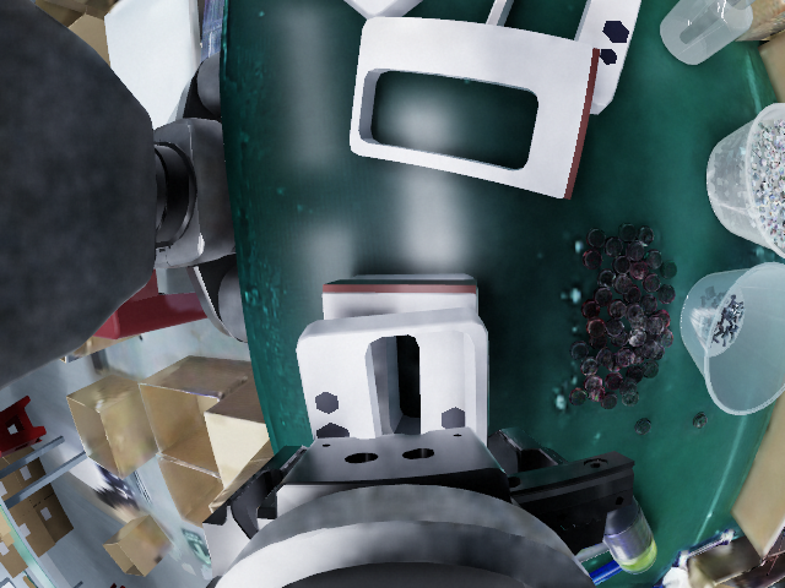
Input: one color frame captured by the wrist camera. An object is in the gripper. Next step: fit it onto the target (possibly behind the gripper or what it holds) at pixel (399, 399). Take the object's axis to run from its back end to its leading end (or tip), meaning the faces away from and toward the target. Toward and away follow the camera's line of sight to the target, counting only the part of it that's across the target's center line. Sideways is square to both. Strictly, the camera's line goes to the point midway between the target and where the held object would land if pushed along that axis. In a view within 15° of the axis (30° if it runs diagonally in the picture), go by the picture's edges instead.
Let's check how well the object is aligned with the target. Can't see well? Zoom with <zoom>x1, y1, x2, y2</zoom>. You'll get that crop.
<zoom>210, 158, 640, 588</zoom>
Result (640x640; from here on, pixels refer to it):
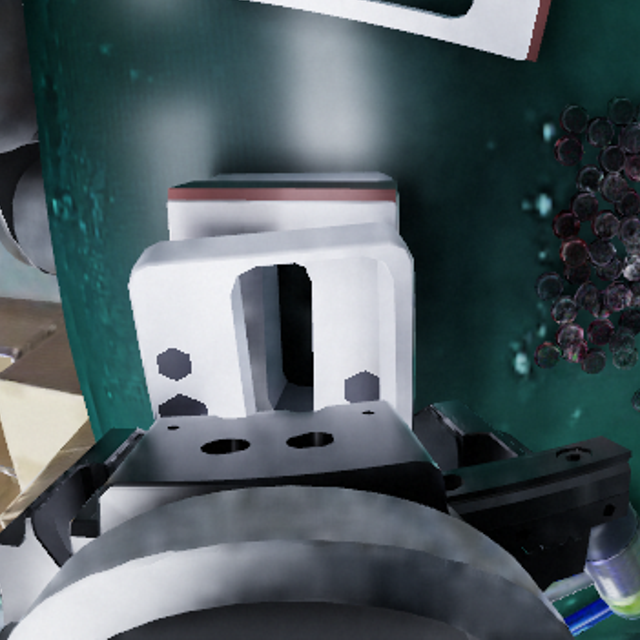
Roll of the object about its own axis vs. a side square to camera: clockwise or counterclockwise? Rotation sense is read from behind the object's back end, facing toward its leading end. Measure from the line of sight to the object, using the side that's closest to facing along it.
Counterclockwise
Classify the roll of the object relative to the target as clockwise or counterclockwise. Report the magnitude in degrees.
Counterclockwise, 3°
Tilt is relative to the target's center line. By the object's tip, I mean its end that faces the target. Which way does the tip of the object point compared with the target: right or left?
Left
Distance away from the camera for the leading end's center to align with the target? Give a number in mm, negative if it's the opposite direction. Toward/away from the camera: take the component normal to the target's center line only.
-5
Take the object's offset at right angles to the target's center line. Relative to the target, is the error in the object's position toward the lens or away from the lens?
Away from the lens
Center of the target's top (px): (282, 359)
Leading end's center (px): (285, 402)
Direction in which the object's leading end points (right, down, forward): [0.00, -0.24, 0.97]
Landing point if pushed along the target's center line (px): (294, 381)
